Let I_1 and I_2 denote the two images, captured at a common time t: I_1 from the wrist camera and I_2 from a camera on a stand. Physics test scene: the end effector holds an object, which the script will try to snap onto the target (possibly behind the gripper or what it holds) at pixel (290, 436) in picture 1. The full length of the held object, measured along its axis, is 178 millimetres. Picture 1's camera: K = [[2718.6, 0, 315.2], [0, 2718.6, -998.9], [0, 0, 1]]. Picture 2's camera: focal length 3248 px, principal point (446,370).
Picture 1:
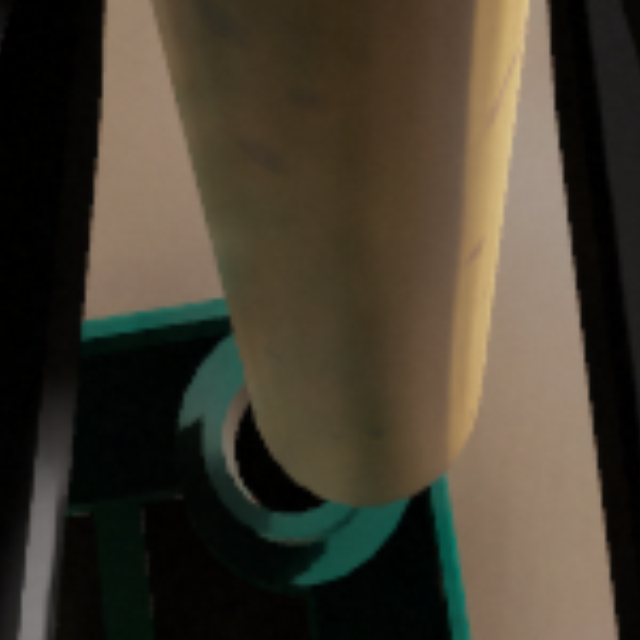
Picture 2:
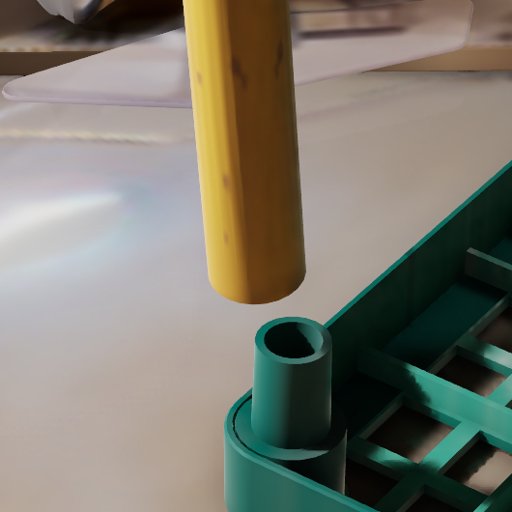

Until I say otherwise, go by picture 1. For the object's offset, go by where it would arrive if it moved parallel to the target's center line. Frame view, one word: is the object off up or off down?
up
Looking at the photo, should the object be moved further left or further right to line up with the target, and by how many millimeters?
Further left, 6.7 mm
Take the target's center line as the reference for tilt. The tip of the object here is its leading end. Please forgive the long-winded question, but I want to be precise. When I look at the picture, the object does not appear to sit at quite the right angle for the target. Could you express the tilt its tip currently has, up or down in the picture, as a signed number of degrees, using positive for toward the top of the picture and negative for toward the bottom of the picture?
-7°
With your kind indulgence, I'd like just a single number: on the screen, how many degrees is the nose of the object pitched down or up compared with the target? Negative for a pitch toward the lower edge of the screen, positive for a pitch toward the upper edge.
-7°
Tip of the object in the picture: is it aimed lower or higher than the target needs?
lower
